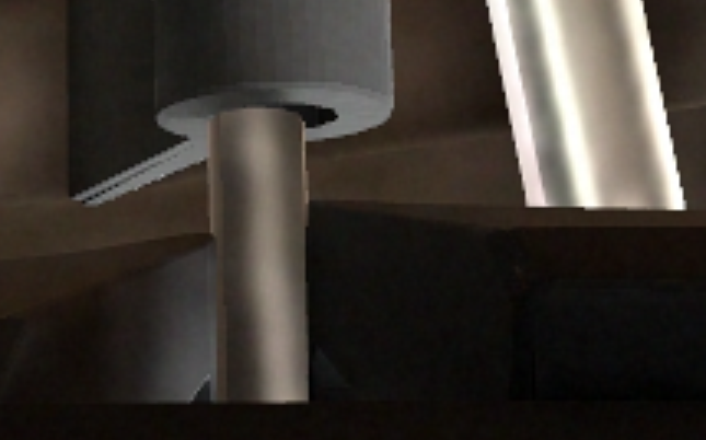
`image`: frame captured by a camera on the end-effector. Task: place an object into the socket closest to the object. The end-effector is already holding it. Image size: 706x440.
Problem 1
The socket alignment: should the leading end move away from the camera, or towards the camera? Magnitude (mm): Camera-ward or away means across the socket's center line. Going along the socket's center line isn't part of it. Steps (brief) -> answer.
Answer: Leading end at [255, 122], socket at [273, 117]
Gap along the axis ≈ 2.3 mm
Pushed straight in, it lands at [255, 94]
Its miss has a component of 23.9 px towards the camera
Scale that way ≈ 2.78 px/mm
Offset = 23.9 / 2.78 = 8.6 mm
So: away, 8.6 mm
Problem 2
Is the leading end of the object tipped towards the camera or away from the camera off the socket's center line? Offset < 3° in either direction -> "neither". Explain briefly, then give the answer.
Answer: If it were straight, the object would be seen about 77° from end-on
It's seen about 72° from end-on
Its rear end leans 77 - 72 = 5° towards the camera, so its leading end points away from the camera
So: away
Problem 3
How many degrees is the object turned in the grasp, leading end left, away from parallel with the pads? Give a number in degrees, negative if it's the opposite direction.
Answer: 1
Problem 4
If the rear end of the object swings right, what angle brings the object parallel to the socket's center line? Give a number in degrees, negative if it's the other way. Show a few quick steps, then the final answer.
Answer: Leading end at [255, 122]
20 mm back along its center line: [263, 363]
If it were straight, that would be at [261, 365]
The difference has a component of 2.2 px right
At about 12.55 px/mm, that's 2.2 / 12.55 = 0.2 mm
Its rear end leans asin(0.2 / 20) = 1° that way, so its leading end points left
So: -1
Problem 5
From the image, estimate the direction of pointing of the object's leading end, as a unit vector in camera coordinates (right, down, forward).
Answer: [-0.02, -0.98, 0.22]
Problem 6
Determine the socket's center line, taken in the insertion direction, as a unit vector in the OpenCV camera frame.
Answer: [-0.01, -0.99, 0.14]
